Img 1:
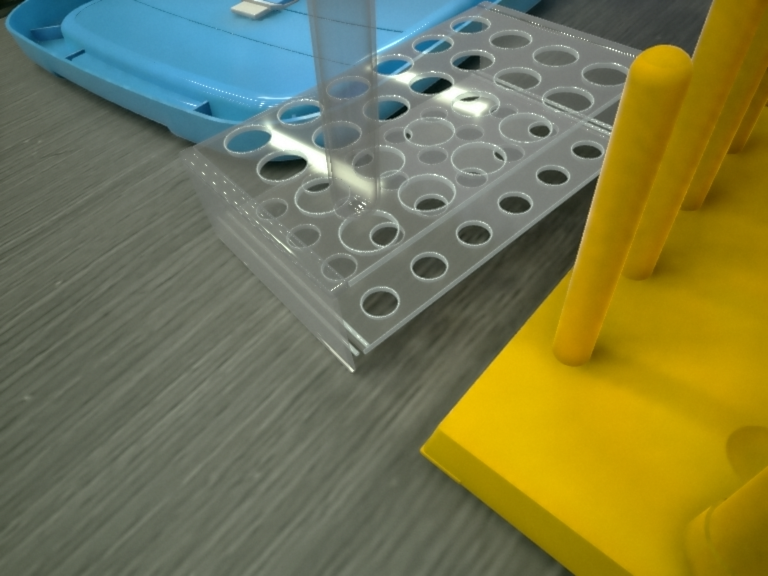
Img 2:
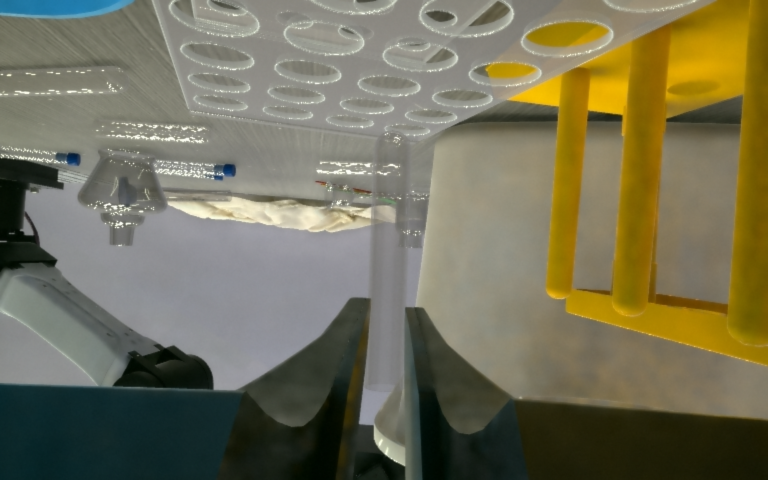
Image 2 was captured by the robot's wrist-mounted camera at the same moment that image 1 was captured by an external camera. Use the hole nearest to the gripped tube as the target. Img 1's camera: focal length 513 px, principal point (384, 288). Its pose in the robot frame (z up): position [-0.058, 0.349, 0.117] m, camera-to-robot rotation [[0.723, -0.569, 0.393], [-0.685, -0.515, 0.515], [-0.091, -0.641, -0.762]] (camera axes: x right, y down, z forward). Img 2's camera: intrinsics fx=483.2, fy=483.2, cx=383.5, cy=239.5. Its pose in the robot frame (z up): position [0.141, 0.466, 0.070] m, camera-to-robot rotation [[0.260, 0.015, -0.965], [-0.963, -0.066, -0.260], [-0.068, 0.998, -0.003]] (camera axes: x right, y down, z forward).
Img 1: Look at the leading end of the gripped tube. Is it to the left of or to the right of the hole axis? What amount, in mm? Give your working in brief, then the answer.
Leading end at (357, 215), hole at (368, 229)
Gap along the axis ≈ 1.0 mm
Pushed straight in, it lands at (357, 218)
Its miss has a component of 9.0 px left
Scale that way ≈ 4.19 px/mm
Offset = 9.0 / 4.19 = 2.1 mm
Answer: 2.1 mm left
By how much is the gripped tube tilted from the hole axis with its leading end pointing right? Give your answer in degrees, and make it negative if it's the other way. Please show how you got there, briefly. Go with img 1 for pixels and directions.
Leading end at (357, 215)
30 mm back along its center line: (348, 95)
If it were straight, that would be at (337, 100)
The difference has a component of 11.6 px right
At about 5.1 px/mm, that's 11.6 / 5.1 = 2.3 mm
Its back end leans asin(2.3 / 30) = 4° that way, so its leading end points left
Answer: -4
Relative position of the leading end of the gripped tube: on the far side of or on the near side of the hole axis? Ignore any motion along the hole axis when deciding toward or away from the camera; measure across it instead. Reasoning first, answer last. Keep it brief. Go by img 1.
Img 1: leading end at (357, 215), hole at (368, 229)
Img 2: leading end at (393, 131), hole at (407, 130)
Let g be the gap along the axis, d the offset away from img 1's camera, and s the offset to the right in img 1
s ≈ -2.2 mm
In img 1 it looks 3.7 mm out along the axis: 0.73 g + 0.68 d + 0.01 s = 3.7
In img 2 it looks 0.5 mm out along the axis: 0.97 g - 0.18 d - 0.14 s = 0.5
Solving: g = 1.0 mm, d = 4.4 mm
Answer: far side
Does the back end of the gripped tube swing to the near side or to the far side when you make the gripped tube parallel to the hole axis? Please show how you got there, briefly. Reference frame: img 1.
If it were straight, the gripped tube would be seen about 49° from end-on
It's seen about 51° from end-on
Its back end leans 51 - 49 = 2° to the far side, so its leading end points to the near side
Answer: near side
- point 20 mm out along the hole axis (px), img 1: (357, 158)
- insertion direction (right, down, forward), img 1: [0.09, 0.64, 0.76]
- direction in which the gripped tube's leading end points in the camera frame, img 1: [0.02, 0.69, 0.73]
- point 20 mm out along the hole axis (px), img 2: (403, 193)
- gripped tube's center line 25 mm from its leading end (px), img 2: (390, 210)
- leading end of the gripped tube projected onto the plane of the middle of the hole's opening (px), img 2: (393, 128)
